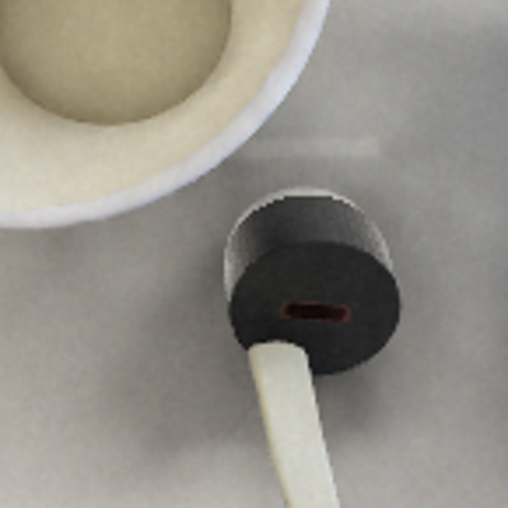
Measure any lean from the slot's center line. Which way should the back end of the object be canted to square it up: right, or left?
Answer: It should be canted left.

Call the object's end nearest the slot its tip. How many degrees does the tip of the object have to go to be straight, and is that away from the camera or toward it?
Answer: 9°, away from the camera

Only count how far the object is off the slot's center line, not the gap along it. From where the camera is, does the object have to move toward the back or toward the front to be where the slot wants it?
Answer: front

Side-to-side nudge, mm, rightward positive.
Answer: 9.4 mm

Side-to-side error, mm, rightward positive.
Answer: -9.4 mm
